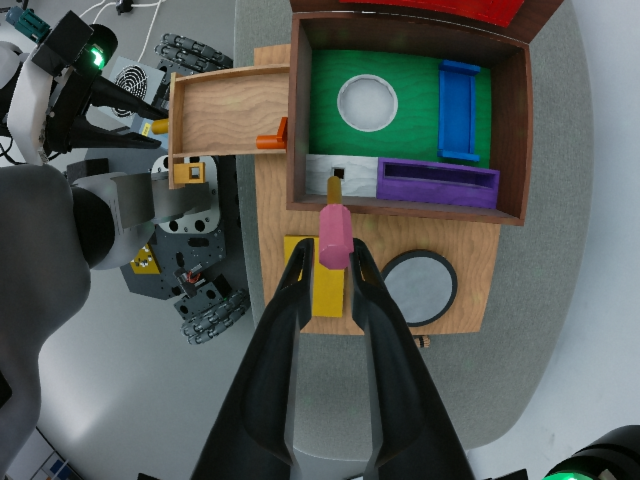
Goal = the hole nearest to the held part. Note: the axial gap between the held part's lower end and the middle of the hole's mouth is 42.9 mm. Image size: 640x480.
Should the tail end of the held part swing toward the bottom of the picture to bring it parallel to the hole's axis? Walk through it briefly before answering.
Leading end at (333, 178)
50 mm back along its center line: (336, 254)
If it were straight, that would be at (323, 189)
The difference has a component of 67.7 px toward the bottom of the picture
At about 3.24 px/mm, that's 67.7 / 3.24 = 20.9 mm
Its tail end leans asin(20.9 / 50) = 25° that way, so its leading end points toward the top of the picture
So: No
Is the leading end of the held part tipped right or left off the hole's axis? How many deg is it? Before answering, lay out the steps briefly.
Leading end at (333, 178)
50 mm back along its center line: (336, 254)
If it were straight, that would be at (323, 189)
The difference has a component of 12.2 px right
At about 3.31 px/mm, that's 12.2 / 3.31 = 3.7 mm
Its tail end leans asin(3.7 / 50) = 4° that way, so its leading end points left
So: 4° left
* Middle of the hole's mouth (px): (338, 174)
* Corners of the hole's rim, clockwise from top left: (331, 167), (345, 168), (344, 181), (331, 181)
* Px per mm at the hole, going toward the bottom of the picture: 1.6
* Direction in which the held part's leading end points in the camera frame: [0.03, -0.65, 0.76]
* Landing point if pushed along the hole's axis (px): (338, 174)
